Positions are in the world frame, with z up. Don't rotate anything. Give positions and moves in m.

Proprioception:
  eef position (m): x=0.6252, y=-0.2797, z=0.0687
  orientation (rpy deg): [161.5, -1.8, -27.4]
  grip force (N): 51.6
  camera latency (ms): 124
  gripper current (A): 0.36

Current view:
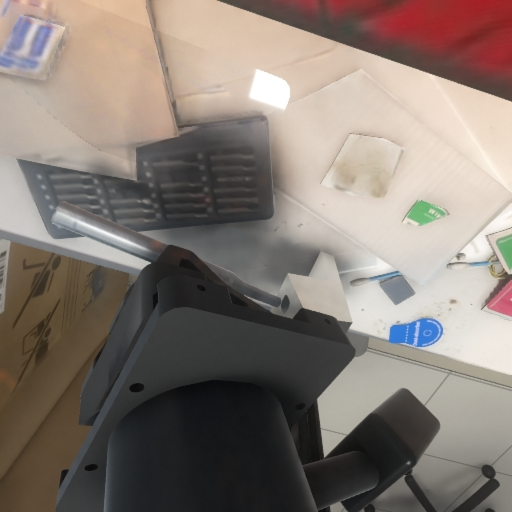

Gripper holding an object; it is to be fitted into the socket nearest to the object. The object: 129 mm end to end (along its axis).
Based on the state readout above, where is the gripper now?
x=0.6252, y=-0.2797, z=0.0687
